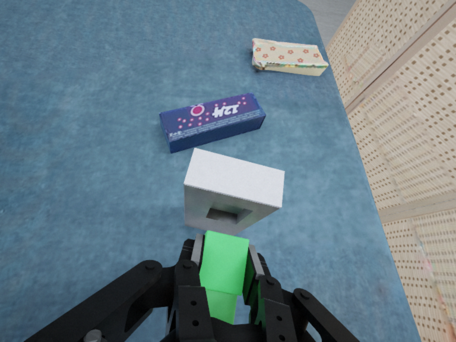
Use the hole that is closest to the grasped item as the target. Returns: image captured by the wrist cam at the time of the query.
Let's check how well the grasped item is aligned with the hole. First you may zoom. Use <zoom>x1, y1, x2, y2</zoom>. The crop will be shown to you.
<zoom>160, 170, 320, 330</zoom>
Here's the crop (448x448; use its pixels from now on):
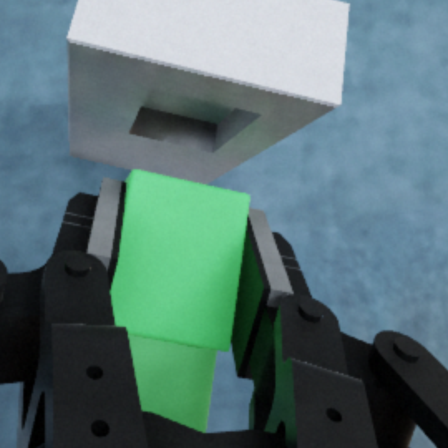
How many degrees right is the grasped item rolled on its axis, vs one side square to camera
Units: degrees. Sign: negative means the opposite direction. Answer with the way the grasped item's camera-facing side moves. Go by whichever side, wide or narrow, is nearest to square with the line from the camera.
+7.6
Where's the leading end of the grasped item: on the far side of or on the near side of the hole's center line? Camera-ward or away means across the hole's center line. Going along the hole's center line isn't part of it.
Near side
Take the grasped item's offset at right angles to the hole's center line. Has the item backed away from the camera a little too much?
No
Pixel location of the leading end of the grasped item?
(172, 194)
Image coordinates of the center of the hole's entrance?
(185, 125)
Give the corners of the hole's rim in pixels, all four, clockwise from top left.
(148, 87), (262, 114), (213, 153), (128, 133)
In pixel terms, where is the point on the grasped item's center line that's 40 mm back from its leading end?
(143, 345)
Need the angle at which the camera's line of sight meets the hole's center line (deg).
76.3 degrees
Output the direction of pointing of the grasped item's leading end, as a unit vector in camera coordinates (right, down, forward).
[0.18, -0.88, 0.43]
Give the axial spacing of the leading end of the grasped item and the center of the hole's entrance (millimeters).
22 mm
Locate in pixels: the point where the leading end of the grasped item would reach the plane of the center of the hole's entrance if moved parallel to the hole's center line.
(186, 122)
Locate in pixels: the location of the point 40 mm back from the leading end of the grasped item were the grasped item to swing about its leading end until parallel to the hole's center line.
(143, 344)
